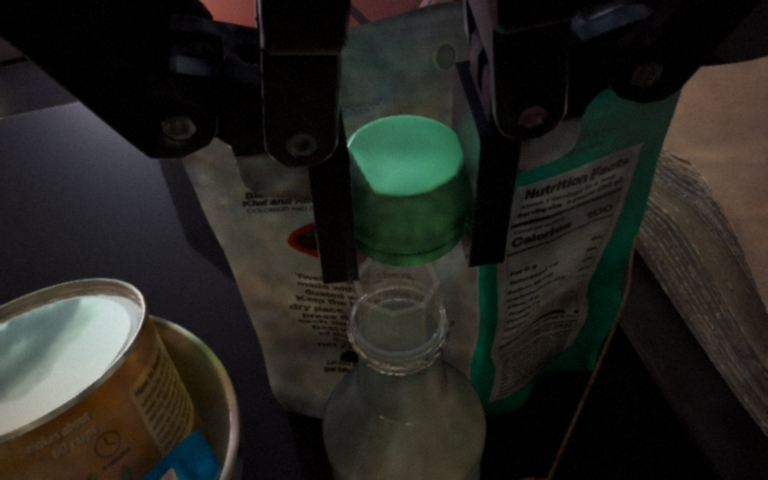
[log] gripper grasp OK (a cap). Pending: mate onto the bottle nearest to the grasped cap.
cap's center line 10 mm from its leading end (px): x=404, y=187
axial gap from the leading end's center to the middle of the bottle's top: 28.0 mm
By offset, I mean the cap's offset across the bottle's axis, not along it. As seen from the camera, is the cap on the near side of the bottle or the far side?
near
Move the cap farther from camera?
Yes
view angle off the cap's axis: 44 deg
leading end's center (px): x=405, y=222
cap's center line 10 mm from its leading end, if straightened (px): x=404, y=188
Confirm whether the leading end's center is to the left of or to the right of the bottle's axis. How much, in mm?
2.8 mm right
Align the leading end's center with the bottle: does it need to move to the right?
no
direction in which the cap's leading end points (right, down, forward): [0.04, 0.68, 0.73]
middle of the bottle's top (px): x=396, y=281
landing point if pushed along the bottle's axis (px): x=408, y=303
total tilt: 1 deg
